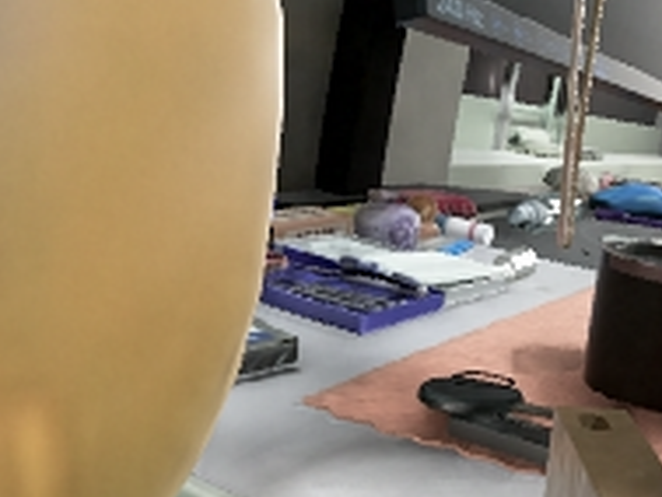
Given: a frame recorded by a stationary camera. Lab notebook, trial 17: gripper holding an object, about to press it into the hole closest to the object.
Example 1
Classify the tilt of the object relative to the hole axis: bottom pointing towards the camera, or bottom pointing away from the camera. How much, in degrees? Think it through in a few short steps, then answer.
If it were straight, the object would be seen about 81° from end-on
It's seen about 95° from end-on
Its rear end leans 95 - 81 = 14° away from the camera, so its bottom points towards the camera
=> Towards, 14°

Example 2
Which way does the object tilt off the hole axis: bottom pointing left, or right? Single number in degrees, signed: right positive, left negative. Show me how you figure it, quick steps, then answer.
Bottom at [564, 248]
30 mm back along its center line: [579, 81]
If it were straight, that would be at [593, 75]
The difference has a component of 15.0 px left
At about 5.68 px/mm, that's 15.0 / 5.68 = 2.6 mm
Its rear end leans asin(2.6 / 30) = 5° that way, so its bottom points right
=> +5

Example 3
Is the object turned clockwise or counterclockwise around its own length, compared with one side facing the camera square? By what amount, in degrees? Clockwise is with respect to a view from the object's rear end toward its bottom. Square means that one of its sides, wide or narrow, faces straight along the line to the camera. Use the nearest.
Unclear from this view: somewhere between 3° clockwise and 44° counterclockwise. A closer look or another angle would help.

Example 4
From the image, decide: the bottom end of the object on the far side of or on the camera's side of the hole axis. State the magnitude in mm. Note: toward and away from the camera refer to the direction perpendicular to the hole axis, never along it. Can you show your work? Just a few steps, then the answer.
Bottom at [564, 248], hole at [593, 421]
Gap along the axis ≈ 28.6 mm
Pushed straight in, it lands at [542, 403]
Its miss has a component of 10.4 px away from the camera
Scale that way ≈ 1.95 px/mm
Offset = 10.4 / 1.95 = 5.3 mm
=> Far side, 5.3 mm
